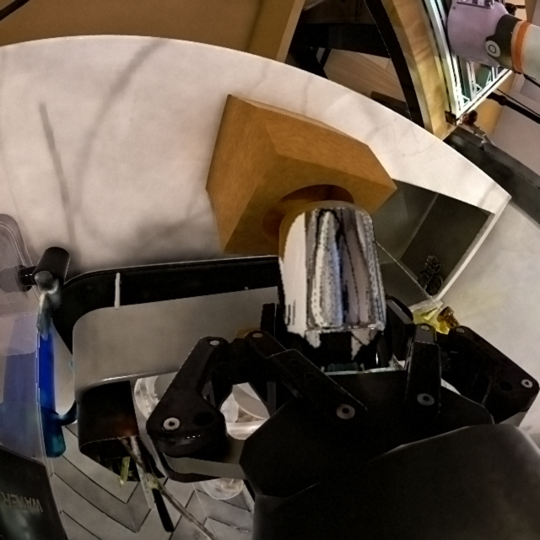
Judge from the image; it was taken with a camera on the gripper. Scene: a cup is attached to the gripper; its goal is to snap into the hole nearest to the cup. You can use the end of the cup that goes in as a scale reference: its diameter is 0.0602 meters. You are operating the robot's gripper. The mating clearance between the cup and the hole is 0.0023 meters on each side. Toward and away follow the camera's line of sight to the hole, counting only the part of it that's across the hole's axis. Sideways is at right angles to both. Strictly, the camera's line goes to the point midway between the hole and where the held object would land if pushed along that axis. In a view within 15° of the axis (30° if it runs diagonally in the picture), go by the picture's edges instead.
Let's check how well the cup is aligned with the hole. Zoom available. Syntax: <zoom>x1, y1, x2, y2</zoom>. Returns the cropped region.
<zoom>210, 150, 520, 460</zoom>
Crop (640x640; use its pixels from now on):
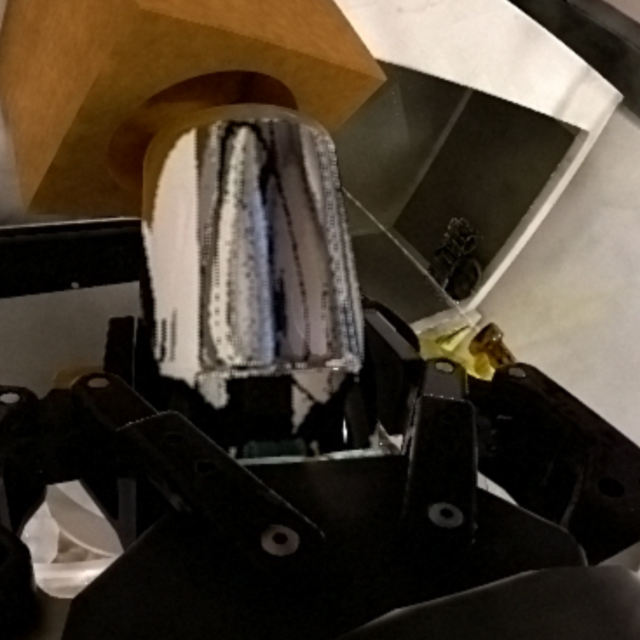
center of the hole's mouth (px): [204, 142]
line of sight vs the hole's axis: 56°

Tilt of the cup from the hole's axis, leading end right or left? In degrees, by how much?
16° right

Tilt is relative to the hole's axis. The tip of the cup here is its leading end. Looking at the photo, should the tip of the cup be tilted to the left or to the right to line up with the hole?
To the left.
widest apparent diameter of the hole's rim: 199 px
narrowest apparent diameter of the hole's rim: 113 px

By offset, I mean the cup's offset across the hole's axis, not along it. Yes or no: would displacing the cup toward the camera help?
No
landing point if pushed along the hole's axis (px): [229, 122]
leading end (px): [238, 143]

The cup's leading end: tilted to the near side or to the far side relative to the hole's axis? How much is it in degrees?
7° to the near side

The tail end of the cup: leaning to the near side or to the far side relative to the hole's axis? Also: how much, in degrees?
7° to the far side
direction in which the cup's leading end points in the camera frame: [-0.01, -0.97, 0.26]
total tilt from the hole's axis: 18°
